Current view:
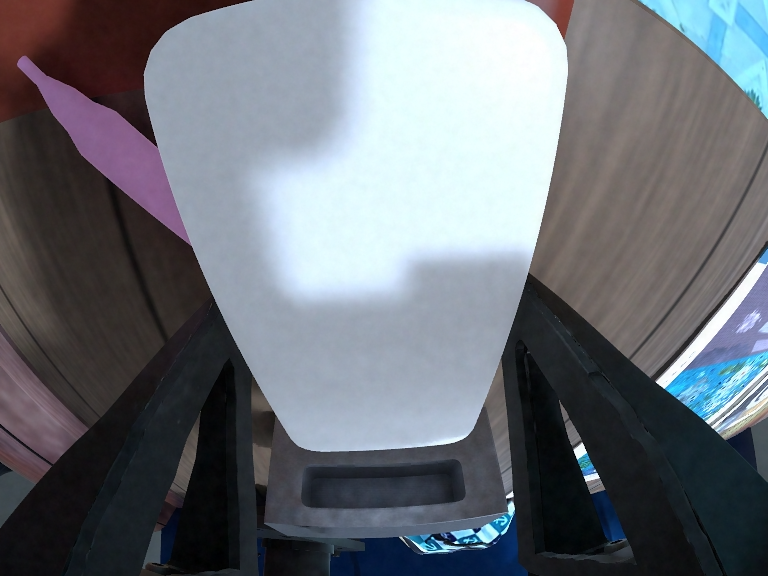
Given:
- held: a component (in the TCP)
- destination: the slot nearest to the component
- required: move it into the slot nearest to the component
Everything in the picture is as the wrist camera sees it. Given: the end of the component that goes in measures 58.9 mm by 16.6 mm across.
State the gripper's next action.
Tilt the component's tail end 3 degrees to the right, pivoting on its leading end. Shift the component 2 mm to the right and 16 mm toward the viewer. Then guide it straight in.
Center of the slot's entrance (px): (383, 485)
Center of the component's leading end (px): (382, 430)
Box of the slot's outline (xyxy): [300, 458, 467, 507]
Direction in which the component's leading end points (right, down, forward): [0.03, 0.74, 0.67]
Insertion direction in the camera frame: [-0.03, 0.74, 0.67]
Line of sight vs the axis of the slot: 15 degrees
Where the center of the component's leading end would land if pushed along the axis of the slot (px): (381, 447)
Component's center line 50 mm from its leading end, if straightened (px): (387, 340)
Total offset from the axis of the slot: 16 mm
